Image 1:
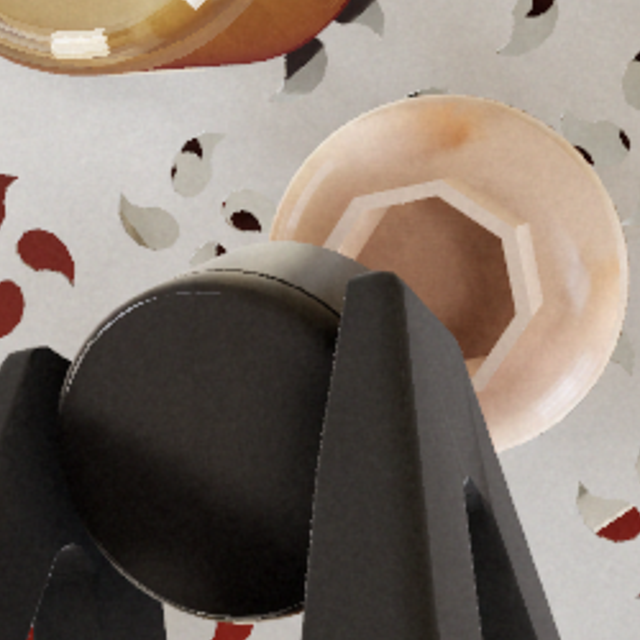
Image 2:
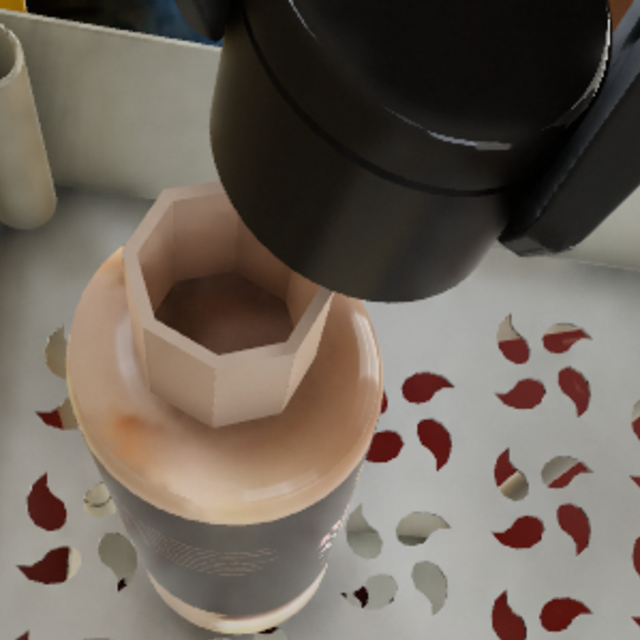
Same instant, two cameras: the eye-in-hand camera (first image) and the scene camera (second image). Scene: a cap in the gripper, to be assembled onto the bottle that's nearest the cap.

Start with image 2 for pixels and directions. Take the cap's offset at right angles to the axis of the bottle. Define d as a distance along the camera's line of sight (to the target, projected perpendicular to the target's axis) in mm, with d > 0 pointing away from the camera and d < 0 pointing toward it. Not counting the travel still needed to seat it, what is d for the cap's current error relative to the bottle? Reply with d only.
1.4

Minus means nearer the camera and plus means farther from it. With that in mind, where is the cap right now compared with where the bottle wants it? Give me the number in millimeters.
+1.4 mm

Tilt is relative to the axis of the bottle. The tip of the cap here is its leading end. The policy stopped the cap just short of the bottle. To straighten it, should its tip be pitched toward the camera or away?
Its tip should be pitched away from the camera.

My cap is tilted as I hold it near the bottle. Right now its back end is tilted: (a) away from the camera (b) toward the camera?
a

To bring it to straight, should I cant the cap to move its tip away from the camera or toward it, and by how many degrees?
Tip away from the camera, 2°

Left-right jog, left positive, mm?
10.5 mm

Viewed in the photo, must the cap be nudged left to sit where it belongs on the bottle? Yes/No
Yes

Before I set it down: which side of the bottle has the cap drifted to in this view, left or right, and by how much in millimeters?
Right, 10.5 millimeters

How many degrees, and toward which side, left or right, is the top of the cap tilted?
10 degrees, right

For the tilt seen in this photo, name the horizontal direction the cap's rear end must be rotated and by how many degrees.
Left, 10°
